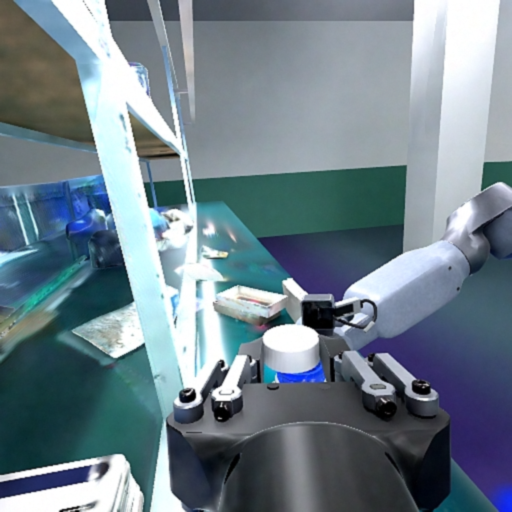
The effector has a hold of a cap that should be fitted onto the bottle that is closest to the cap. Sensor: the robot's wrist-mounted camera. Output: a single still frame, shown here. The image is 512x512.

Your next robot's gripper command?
Shift the cap 5.8 mm to the right and 1.8 mm further from the camera. Then slide it straight on.
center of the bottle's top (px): (300, 361)
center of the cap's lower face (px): (291, 357)
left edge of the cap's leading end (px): (263, 357)
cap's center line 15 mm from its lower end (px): (290, 336)
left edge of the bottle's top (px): (277, 361)
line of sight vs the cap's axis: 60°
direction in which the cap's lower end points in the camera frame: [0.06, 0.97, 0.23]
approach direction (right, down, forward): [0.06, 0.97, 0.25]
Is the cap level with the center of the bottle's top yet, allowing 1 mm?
no
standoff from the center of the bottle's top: 4.2 mm
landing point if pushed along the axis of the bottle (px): (291, 363)
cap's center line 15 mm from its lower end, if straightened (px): (290, 336)
